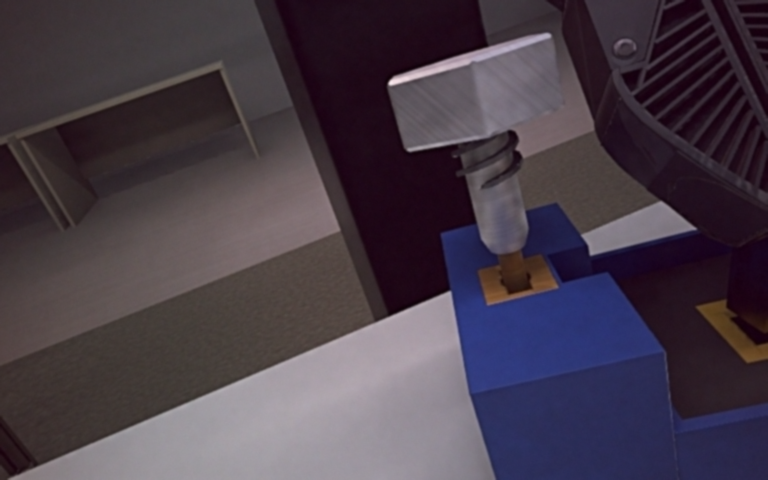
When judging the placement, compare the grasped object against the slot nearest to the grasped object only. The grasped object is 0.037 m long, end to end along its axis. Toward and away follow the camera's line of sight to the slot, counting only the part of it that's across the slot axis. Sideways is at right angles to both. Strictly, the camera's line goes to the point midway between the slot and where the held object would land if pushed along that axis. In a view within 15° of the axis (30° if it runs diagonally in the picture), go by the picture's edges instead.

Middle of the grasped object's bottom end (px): [751, 316]
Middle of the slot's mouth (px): [753, 324]
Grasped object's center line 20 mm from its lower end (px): [757, 257]
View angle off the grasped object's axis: 45°
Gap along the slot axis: 5 mm
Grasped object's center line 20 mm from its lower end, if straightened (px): [750, 250]
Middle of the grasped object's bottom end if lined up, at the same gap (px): [753, 309]
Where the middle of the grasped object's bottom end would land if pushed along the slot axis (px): [751, 331]
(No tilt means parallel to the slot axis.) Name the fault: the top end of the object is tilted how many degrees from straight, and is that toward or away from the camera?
8 degrees toward the camera
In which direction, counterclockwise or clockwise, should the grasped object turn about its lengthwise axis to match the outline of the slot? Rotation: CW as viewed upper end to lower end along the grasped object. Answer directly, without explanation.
Clockwise
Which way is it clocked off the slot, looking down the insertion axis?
Counterclockwise
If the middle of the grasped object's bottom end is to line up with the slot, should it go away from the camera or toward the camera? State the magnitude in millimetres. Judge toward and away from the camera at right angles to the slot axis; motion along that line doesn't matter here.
Away, 3 mm
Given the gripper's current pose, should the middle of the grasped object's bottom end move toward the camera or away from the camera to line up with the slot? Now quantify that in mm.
Away, 3 mm
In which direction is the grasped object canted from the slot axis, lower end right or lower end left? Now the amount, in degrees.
Left, 4°
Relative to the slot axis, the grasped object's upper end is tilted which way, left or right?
Right
